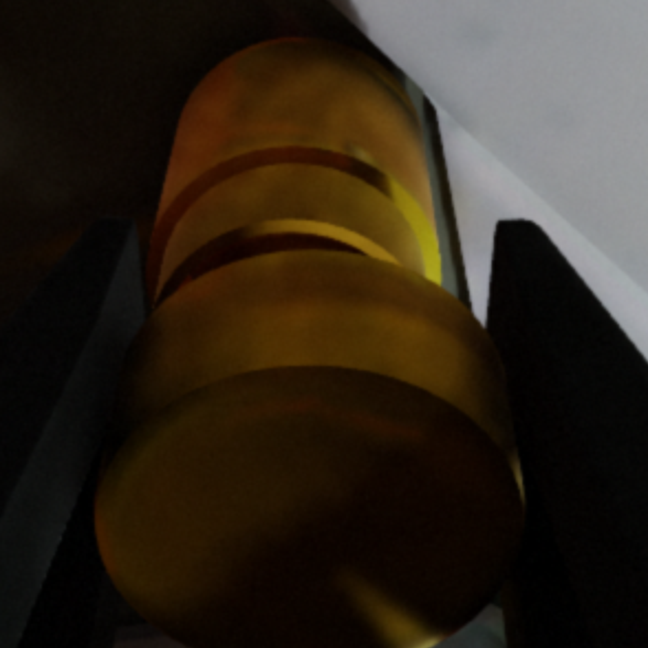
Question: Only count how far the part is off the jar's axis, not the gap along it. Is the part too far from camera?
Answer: No
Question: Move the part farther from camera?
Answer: Yes
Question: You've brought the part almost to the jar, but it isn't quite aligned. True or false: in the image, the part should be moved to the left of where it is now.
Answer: True
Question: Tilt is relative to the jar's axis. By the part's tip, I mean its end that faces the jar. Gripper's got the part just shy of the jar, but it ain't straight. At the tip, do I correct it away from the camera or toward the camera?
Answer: Away
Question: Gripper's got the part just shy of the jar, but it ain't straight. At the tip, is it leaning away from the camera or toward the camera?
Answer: Toward
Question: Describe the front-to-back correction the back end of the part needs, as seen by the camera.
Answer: Leaning toward the camera
